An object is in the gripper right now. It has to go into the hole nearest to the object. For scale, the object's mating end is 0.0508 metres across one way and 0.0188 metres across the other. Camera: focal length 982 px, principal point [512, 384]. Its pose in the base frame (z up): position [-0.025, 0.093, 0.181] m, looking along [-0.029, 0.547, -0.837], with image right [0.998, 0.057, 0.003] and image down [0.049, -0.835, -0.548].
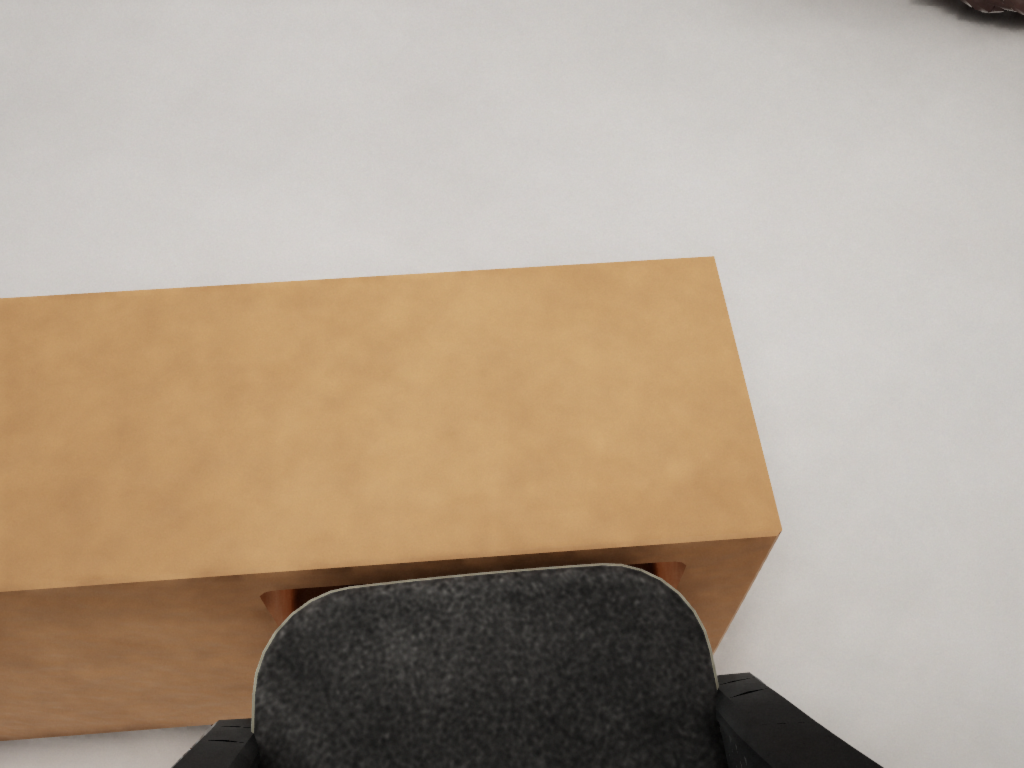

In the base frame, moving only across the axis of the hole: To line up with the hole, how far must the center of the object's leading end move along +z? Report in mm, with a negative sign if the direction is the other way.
-9.1
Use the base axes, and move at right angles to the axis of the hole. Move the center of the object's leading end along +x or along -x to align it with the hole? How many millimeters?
-x, 0.2 mm
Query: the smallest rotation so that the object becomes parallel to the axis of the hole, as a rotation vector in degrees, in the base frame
[-4, -1, -1]
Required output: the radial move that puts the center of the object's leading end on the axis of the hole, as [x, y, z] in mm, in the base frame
[-0.2, 0.0, -9.1]
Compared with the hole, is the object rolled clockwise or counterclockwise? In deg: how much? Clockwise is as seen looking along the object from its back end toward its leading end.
Clockwise, 0.2 degrees
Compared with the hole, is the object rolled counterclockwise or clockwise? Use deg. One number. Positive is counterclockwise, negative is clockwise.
-0.2
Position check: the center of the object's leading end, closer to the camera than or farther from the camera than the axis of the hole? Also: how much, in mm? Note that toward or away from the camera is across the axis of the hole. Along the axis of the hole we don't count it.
Closer, 9.1 mm
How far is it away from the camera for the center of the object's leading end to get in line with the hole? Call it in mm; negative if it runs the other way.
9.1
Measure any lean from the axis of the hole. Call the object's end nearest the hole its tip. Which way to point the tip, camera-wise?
Away from the camera.
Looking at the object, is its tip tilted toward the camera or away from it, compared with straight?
toward
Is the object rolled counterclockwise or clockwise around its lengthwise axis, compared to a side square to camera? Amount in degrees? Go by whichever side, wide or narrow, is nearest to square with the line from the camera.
Clockwise, 0.4 degrees
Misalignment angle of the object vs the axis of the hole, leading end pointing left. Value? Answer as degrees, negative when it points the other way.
1.3
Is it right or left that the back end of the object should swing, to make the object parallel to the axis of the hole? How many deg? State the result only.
Left, 1.3 degrees
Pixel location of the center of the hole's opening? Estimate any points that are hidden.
[477, 606]
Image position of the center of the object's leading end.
[477, 594]
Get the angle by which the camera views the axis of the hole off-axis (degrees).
69.5 degrees
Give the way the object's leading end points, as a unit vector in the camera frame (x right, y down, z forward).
[-0.10, -0.87, 0.49]
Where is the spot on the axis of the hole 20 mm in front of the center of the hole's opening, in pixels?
[486, 765]
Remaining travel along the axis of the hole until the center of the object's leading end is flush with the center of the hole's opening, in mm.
1.9 mm
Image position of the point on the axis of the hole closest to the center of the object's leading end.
[477, 620]
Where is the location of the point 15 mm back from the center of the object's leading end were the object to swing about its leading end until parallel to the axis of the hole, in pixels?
[485, 718]
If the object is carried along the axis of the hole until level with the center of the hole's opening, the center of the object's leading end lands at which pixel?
[476, 579]
